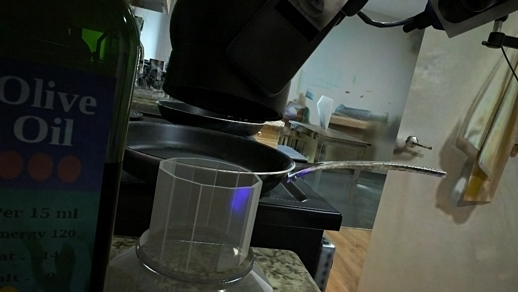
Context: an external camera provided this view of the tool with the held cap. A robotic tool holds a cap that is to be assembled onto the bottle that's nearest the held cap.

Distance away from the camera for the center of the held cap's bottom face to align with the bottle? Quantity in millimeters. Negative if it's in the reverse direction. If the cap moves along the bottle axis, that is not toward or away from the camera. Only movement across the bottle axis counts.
0.3
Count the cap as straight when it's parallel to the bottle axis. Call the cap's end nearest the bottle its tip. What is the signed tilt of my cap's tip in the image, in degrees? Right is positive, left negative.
-2.6°
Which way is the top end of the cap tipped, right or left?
It's tipped right.
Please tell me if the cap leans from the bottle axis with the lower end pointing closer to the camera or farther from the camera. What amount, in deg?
14.0° closer
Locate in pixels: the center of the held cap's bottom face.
(223, 105)
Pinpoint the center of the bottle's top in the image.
(211, 171)
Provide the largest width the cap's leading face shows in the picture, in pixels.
125
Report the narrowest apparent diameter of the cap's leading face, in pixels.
22
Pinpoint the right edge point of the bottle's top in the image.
(261, 180)
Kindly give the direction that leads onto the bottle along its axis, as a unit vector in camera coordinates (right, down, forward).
[-0.20, 0.97, 0.16]
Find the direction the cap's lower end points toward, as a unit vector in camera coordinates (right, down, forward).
[-0.21, 0.97, -0.09]
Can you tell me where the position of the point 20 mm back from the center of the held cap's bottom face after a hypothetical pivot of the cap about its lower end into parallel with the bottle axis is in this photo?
(233, 53)
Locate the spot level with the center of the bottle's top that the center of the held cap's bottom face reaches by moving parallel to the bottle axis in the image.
(211, 171)
